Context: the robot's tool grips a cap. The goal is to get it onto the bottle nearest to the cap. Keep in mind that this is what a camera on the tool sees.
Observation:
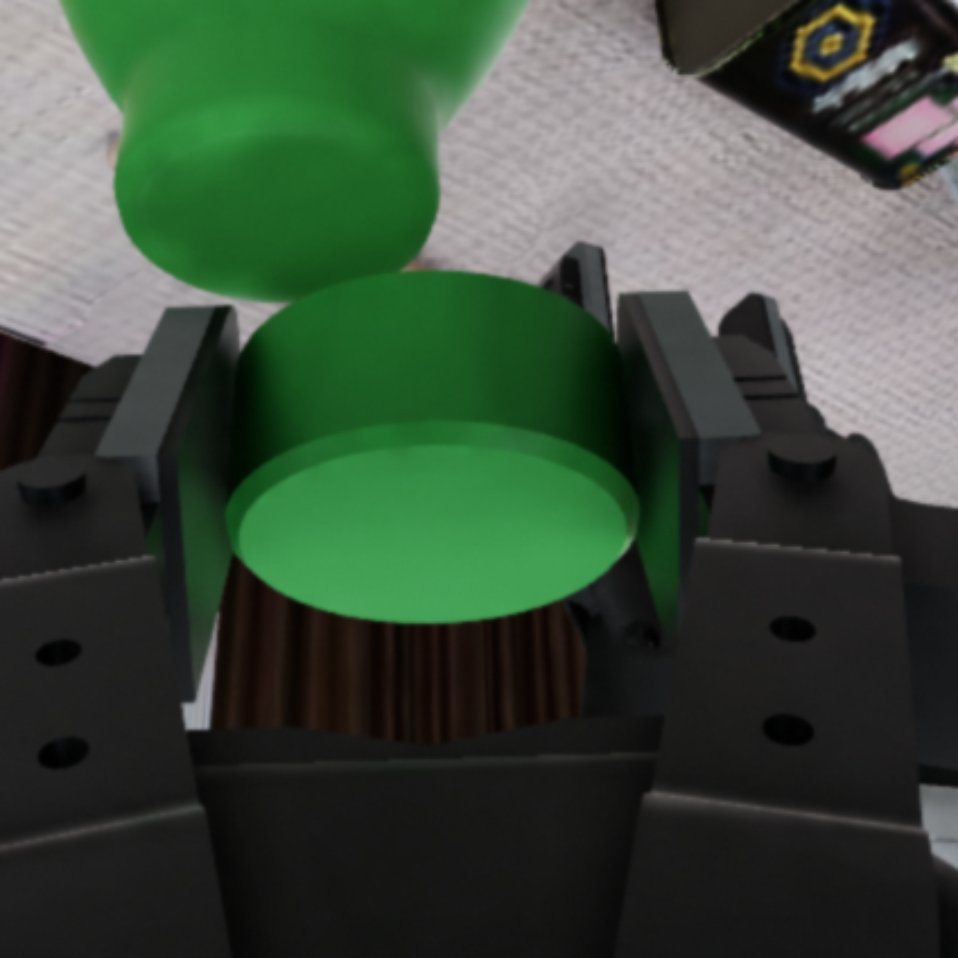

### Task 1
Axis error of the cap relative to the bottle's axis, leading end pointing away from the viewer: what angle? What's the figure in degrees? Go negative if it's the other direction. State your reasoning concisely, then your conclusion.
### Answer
Leading end at (429, 383)
10 mm back along its center line: (431, 471)
If it were straight, that would be at (430, 472)
The difference has a component of 0.9 px toward the viewer
At about 4.82 px/mm, that's 0.9 / 4.82 = 0.2 mm
Its back end leans asin(0.2 / 10) = 1° that way, so its leading end points away from the viewer
Answer: +1

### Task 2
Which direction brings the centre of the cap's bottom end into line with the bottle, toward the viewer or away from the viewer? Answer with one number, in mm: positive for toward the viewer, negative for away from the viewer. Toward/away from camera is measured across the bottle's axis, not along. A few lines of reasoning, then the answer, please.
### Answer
Leading end at (429, 383), bottle at (276, 216)
Gap along the axis ≈ 13.3 mm
Pushed straight on, it lands at (427, 276)
Its miss has a component of 57.1 px away from the viewer
Scale that way ≈ 5.5 px/mm
Offset = 57.1 / 5.5 = 10.4 mm
Answer: +10.4
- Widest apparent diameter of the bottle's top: 321 px
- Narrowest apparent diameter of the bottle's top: 191 px
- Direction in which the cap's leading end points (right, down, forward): [-0.02, -0.74, 0.68]
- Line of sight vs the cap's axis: 58°
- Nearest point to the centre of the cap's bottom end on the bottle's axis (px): (269, 326)
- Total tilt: 1°
